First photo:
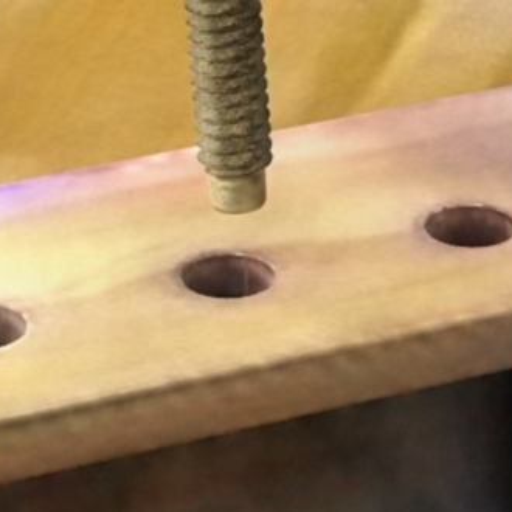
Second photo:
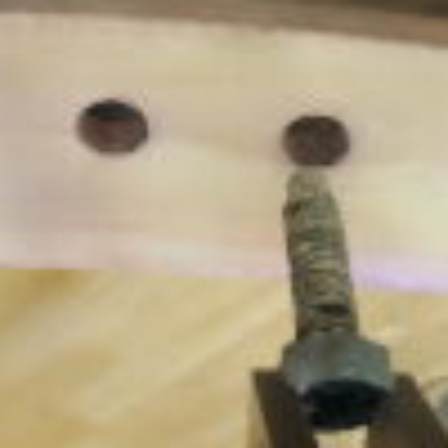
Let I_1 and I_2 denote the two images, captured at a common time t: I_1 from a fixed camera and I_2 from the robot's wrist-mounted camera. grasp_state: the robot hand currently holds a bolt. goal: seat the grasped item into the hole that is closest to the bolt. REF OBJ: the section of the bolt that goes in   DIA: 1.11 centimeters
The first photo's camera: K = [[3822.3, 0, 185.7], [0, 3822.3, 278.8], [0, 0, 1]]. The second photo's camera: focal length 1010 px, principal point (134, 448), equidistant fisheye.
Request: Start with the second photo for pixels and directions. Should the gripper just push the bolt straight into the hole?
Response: No. Swing the bolt's back end 5° nearer to the camera, pivoting on its leading end. Move the bolt 2.3 mm to the right. Then slide it straight in.
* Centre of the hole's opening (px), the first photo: (228, 274)
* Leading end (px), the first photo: (239, 204)
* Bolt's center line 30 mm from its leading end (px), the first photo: (224, 19)
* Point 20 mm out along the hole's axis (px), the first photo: (227, 157)
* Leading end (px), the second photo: (307, 181)
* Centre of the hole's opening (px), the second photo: (314, 142)
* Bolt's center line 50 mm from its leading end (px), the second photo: (335, 402)
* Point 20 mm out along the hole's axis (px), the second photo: (323, 211)
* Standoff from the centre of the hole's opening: 11.2 mm
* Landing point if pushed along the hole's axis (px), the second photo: (303, 144)
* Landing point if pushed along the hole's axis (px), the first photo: (239, 270)

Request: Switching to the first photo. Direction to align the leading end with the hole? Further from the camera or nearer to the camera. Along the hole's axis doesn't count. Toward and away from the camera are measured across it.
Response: Nearer

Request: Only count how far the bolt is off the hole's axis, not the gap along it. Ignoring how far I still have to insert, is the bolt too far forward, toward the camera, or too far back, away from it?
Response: It's too far back.
